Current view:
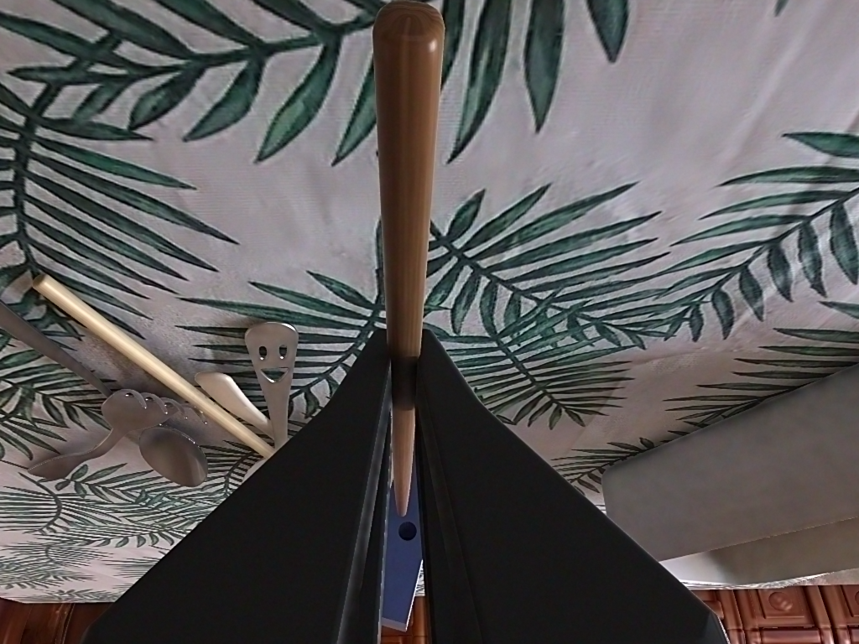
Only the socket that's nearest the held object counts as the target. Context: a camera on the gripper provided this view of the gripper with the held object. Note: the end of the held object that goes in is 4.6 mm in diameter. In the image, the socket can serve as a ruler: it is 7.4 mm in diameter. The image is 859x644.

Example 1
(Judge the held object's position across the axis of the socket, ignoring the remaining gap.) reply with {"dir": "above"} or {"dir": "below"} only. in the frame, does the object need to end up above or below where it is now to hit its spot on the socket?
{"dir": "below"}
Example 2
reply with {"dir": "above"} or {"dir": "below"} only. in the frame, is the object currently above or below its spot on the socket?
{"dir": "above"}
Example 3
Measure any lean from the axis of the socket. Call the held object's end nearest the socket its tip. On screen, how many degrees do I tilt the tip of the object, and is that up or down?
5°, down
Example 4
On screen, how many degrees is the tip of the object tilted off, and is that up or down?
5°, up
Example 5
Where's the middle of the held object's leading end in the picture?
(401,512)
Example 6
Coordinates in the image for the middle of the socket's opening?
(407,531)
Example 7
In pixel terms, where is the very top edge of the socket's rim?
(407,521)
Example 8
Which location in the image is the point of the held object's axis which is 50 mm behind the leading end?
(402,486)
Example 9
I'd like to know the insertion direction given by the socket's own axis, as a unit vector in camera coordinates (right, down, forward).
[-0.05, 0.53, 0.85]
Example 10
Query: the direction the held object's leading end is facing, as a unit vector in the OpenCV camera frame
[-0.04, 0.46, 0.89]
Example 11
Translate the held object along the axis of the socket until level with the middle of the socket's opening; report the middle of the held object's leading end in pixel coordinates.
(401,515)
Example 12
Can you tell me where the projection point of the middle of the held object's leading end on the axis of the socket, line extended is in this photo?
(407,528)
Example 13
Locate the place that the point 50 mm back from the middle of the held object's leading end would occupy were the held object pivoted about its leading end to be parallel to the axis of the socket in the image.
(403,473)
